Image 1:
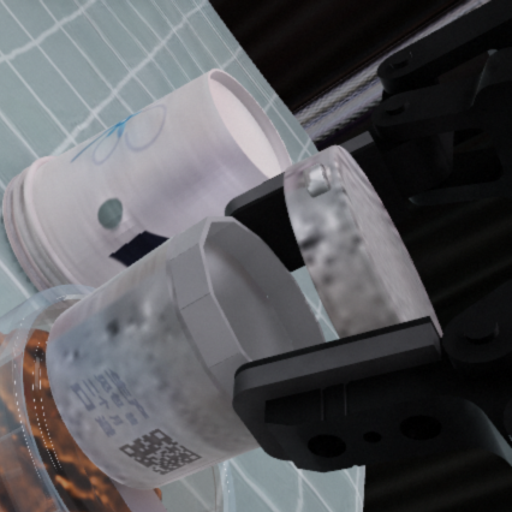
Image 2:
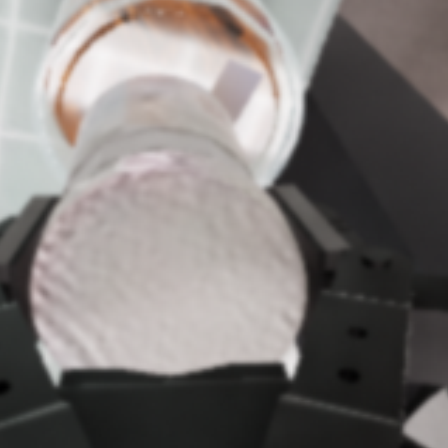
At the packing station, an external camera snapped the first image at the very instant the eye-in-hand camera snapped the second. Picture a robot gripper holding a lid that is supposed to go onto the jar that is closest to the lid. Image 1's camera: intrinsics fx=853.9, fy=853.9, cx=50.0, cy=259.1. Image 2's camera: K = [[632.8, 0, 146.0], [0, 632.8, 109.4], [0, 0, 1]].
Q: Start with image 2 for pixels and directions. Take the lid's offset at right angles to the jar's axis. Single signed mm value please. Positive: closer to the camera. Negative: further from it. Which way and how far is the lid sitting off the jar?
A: 3

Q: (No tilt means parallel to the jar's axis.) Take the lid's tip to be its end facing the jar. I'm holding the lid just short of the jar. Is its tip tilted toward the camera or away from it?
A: Away from the camera.

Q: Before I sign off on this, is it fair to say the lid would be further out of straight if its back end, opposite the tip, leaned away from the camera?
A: No

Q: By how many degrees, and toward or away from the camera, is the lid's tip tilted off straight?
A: 8 degrees, away from the camera.
